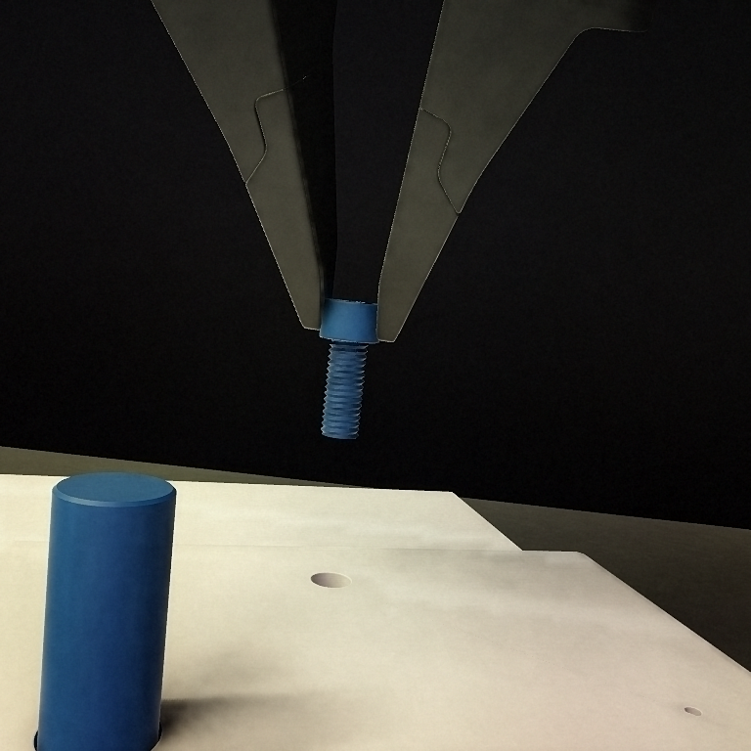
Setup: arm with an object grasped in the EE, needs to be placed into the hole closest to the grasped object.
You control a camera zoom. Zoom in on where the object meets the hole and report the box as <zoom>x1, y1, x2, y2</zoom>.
<zoom>130, 280, 540, 690</zoom>
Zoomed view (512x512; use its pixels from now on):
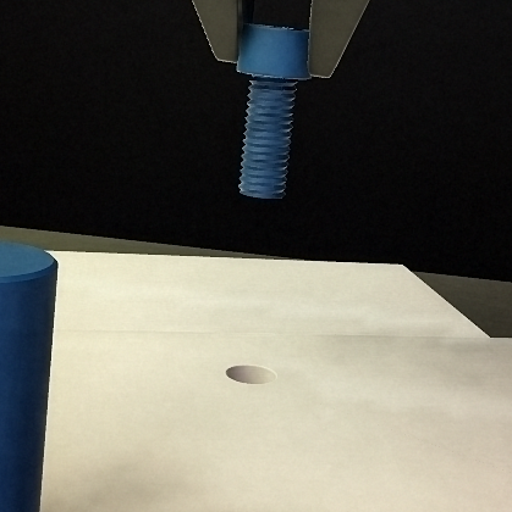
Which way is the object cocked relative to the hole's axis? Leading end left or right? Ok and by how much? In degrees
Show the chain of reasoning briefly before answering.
Leading end at (261, 193)
20 mm back along its center line: (273, 76)
If it were straight, that would be at (272, 76)
The difference has a component of 1.0 px right
At about 5.97 px/mm, that's 1.0 / 5.97 = 0.2 mm
Its tail end leans asin(0.2 / 20) = 1° that way, so its leading end points left
So: 1° left
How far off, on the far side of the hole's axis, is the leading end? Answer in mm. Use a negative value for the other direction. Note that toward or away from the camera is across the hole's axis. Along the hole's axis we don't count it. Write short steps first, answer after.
Leading end at (261, 193), hole at (251, 373)
Gap along the axis ≈ 34.7 mm
Pushed straight in, it lands at (242, 389)
Its miss has a component of 16.6 px closer to the camera
Scale that way ≈ 2.12 px/mm
Offset = 16.6 / 2.12 = 7.8 mm
So: -7.8
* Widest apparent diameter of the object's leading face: 48 px
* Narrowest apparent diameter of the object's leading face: 8 px
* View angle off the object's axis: 80°
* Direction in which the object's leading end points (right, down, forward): [-0.11, 0.99, 0.10]
